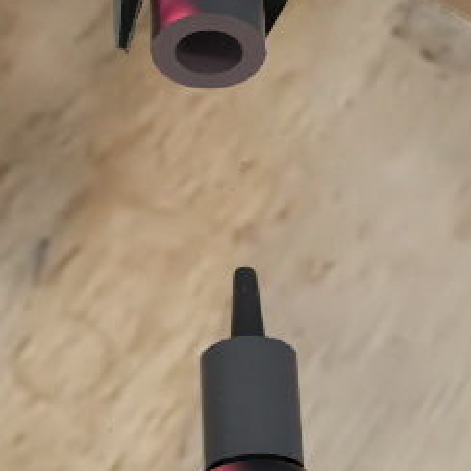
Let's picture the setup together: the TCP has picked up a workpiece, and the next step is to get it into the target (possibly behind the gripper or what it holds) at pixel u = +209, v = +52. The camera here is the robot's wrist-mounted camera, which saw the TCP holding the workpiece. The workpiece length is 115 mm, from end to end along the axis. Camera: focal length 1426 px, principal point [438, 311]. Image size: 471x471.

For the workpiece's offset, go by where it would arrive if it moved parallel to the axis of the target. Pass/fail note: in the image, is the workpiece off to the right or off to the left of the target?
Off to the right
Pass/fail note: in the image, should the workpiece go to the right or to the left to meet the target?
To the left
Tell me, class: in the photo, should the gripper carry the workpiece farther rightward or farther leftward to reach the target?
It should carry it farther leftward.
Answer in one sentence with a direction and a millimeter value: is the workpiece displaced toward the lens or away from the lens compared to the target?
It is displaced 3 mm away from the lens.
